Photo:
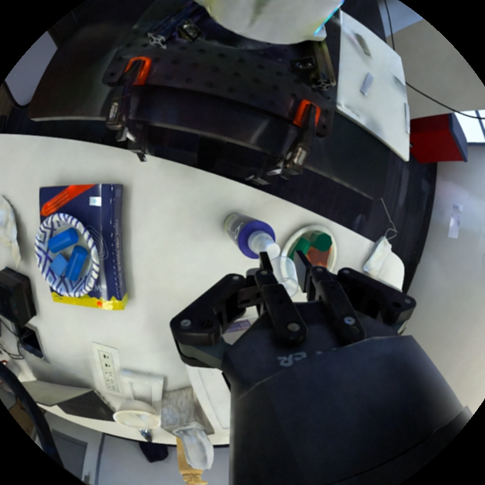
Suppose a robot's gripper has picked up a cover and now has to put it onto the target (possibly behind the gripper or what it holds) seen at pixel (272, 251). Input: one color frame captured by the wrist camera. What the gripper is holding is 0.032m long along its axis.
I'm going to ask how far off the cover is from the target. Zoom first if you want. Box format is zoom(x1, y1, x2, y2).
zoom(220, 220, 320, 320)
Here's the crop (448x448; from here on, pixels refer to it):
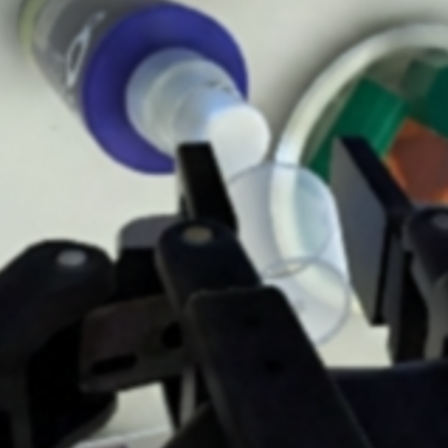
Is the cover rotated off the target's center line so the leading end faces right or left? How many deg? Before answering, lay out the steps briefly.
Leading end at (271, 221)
30 mm back along its center line: (296, 303)
If it were straight, that would be at (342, 284)
The difference has a component of 41.8 px left
At about 5.38 px/mm, that's 41.8 / 5.38 = 7.8 mm
Its tail end leans asin(7.8 / 30) = 15° that way, so its leading end points right
Final answer: 15 degrees right
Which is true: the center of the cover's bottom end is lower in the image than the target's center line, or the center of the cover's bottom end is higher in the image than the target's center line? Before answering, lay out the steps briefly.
Leading end at (271, 221), target at (236, 142)
Gap along the axis ≈ 36.2 mm
Pushed straight on, it lands at (208, 166)
Its miss has a component of 22.1 px down in the image
Scale that way ≈ 4.11 px/mm
Offset = 22.1 / 4.11 = 5.4 mm
Final answer: Lower
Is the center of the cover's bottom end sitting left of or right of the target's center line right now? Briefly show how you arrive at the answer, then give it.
Leading end at (271, 221), target at (236, 142)
Gap along the axis ≈ 36.2 mm
Pushed straight on, it lands at (208, 166)
Its miss has a component of 26.8 px left
Scale that way ≈ 4.02 px/mm
Offset = 26.8 / 4.02 = 6.7 mm
Final answer: Left
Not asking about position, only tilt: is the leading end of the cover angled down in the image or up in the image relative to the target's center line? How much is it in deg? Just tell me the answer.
5 degrees up
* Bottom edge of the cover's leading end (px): (266, 278)
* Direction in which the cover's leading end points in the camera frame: [0.03, -0.33, 0.94]
